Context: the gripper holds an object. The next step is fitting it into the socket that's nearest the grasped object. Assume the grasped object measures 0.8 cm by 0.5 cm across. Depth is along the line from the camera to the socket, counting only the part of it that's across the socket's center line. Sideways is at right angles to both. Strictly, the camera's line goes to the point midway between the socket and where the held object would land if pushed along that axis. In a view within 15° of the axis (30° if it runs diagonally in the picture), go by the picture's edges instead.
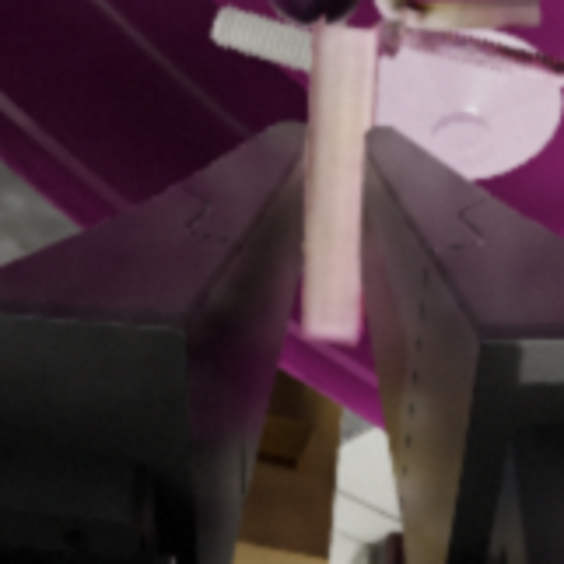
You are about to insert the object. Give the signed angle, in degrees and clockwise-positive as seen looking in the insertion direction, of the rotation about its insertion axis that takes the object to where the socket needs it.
-14°
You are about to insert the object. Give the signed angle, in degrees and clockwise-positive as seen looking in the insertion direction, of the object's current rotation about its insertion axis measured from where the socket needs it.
+14°
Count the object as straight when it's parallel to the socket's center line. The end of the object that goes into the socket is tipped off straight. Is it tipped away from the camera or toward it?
toward
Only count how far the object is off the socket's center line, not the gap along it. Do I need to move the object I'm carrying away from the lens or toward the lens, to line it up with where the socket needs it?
I need to move it away from the lens.
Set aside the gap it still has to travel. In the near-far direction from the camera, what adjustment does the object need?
Move it farther from the camera.
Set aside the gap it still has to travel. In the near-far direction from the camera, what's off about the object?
It's too near the camera.
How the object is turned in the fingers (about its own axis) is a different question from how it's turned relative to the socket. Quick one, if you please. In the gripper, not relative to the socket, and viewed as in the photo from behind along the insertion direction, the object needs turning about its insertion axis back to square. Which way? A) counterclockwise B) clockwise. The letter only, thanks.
A
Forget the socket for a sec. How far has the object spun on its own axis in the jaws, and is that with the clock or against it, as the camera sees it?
14 degrees with the clock
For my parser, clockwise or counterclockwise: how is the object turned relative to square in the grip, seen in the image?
clockwise
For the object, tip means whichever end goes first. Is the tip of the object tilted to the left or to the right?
The tip is tilted to the right.
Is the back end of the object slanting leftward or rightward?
It slants leftward.
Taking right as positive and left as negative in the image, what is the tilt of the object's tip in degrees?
20°
